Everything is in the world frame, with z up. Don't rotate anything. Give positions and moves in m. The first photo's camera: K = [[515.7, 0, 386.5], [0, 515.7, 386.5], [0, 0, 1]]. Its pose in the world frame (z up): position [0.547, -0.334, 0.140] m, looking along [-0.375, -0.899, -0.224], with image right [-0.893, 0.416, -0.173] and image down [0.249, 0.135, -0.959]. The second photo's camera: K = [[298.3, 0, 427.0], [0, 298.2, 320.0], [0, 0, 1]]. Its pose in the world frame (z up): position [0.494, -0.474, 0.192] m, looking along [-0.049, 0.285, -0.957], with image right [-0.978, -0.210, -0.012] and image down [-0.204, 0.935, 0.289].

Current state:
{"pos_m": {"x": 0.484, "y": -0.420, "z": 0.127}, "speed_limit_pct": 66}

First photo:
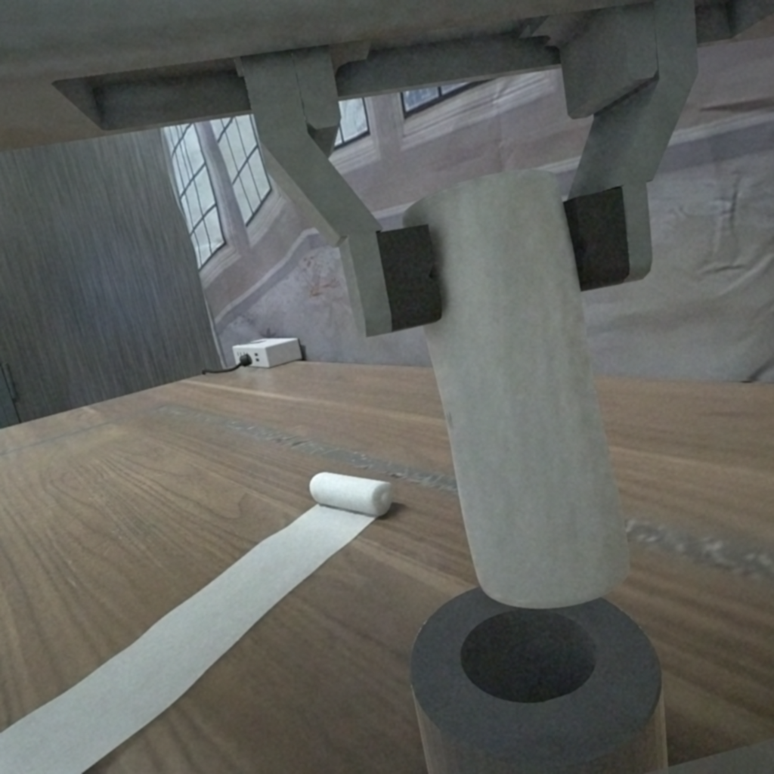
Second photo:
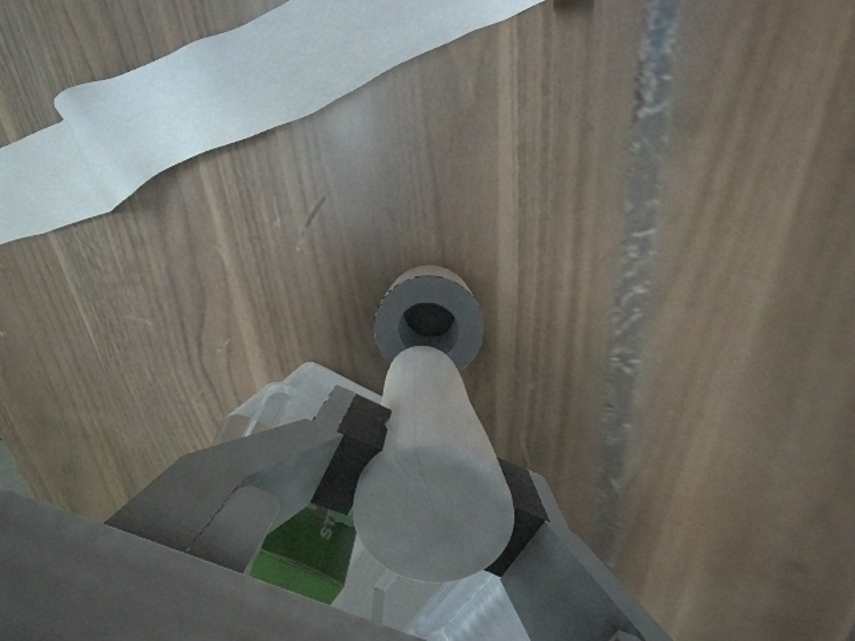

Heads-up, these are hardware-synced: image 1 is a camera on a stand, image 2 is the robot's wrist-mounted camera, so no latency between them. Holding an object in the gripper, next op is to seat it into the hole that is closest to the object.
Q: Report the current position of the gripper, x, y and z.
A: {"x": 0.484, "y": -0.420, "z": 0.127}
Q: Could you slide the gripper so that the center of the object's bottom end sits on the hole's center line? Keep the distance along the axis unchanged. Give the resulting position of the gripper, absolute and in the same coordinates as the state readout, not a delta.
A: {"x": 0.485, "y": -0.432, "z": 0.127}
